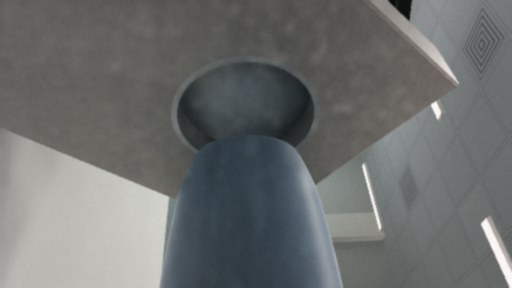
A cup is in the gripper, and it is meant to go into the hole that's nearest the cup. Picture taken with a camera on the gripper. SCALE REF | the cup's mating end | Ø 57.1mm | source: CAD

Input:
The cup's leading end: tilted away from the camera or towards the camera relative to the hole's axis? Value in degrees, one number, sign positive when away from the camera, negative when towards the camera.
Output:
-15

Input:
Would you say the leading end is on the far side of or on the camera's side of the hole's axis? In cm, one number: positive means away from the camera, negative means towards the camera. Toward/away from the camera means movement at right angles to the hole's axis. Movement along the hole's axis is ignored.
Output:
1.4

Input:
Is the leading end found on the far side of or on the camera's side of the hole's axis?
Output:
Far side

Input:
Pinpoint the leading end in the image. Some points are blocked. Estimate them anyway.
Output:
(246, 159)

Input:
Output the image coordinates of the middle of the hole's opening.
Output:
(246, 119)

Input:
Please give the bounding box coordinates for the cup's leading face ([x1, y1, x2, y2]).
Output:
[194, 133, 298, 180]

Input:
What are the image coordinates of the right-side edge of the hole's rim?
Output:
(314, 116)

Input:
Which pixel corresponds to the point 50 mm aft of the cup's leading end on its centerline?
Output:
(250, 271)

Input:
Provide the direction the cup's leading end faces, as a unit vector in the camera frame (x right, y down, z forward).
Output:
[-0.04, -0.88, 0.48]

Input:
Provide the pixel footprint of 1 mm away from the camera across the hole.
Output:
1.6

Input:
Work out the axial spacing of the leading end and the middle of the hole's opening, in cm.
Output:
1.2 cm

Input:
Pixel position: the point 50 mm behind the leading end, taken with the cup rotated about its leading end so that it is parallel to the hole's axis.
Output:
(250, 259)

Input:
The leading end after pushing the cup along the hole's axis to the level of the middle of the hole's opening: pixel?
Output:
(246, 141)
